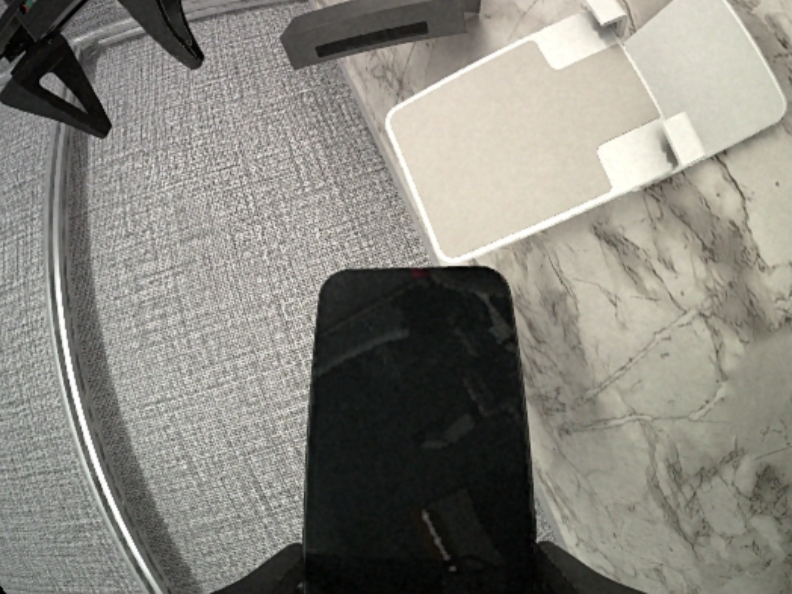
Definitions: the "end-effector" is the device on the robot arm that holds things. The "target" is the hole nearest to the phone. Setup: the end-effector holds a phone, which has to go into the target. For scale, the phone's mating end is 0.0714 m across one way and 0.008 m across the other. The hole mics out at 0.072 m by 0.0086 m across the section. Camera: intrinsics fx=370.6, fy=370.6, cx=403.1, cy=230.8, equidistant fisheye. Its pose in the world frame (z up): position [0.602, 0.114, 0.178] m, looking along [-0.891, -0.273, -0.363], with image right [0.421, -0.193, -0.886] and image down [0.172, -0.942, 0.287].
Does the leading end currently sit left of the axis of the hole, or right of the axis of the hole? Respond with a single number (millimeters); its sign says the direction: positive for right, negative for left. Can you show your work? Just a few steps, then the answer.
Leading end at (414, 270), hole at (370, 38)
Gap along the axis ≈ 145.5 mm
Pushed straight in, it lands at (411, 75)
Its miss has a component of 43.5 px right
Scale that way ≈ 1.58 px/mm
Offset = 43.5 / 1.58 = 27.5 mm
=> 27.5
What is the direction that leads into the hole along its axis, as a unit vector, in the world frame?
[-0.66, 0.59, -0.45]
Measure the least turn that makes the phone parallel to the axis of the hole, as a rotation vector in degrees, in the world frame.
[-1, -1, 1]
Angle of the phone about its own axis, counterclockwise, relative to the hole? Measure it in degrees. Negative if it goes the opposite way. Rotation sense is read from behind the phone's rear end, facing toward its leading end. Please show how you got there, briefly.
Across its leading end, its midline runs from (338, 272) to (489, 268)
Matched to the hole, that would run from (342, 278) to (490, 260)
So it's rolled about 11° clockwise
=> -11
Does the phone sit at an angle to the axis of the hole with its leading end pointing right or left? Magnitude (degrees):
left, 1°
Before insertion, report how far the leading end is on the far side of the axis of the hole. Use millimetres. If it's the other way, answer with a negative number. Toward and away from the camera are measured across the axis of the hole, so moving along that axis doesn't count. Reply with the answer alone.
25.2
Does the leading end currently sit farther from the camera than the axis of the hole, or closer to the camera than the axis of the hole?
farther
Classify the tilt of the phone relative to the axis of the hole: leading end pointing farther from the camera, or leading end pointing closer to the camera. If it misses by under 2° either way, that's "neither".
neither
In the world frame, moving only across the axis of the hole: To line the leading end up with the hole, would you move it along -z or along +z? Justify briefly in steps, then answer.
Move right ≈ -27.6 mm, along [0.37, -0.26, -0.89]
Move farther from the camera ≈ -25.2 mm, along [-0.65, -0.76, -0.05]
z: -27.6 × -0.89 + -25.2 × -0.05 = 25.8 mm
=> +z
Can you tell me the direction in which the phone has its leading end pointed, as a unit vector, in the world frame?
[-0.66, 0.61, -0.44]
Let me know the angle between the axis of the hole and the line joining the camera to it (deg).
24°
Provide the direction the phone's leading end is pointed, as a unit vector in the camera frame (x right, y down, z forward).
[-0.01, -0.81, 0.58]
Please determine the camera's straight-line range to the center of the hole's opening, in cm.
23.9 cm
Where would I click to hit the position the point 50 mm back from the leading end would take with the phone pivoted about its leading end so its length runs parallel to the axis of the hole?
(414, 401)
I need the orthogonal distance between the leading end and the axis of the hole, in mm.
37.3 mm
